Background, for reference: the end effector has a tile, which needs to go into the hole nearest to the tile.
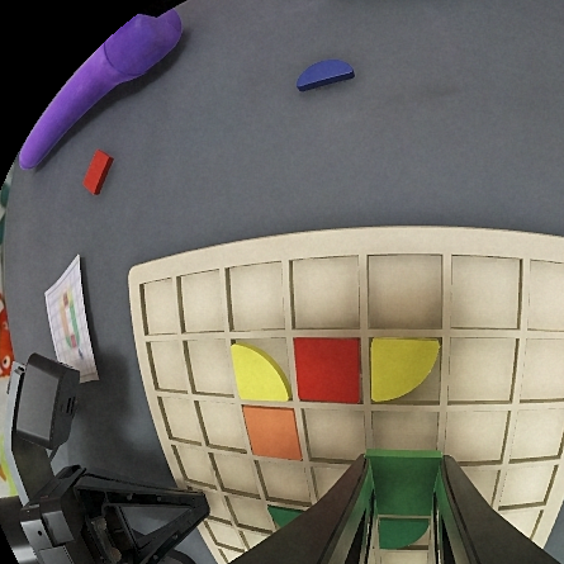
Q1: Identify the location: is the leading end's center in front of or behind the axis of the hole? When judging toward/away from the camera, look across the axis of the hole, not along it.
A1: behind
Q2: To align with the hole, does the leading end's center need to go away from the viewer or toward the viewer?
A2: toward
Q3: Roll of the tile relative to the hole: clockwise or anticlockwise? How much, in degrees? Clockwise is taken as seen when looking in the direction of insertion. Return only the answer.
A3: clockwise, 1.1°
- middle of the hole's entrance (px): (405, 440)
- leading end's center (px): (403, 480)
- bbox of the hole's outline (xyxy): [371, 411, 439, 466]
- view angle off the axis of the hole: 31.4°
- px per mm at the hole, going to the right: 2.4
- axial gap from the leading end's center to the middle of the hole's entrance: 23.0 mm
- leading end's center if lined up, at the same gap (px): (403, 474)
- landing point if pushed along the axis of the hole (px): (404, 445)
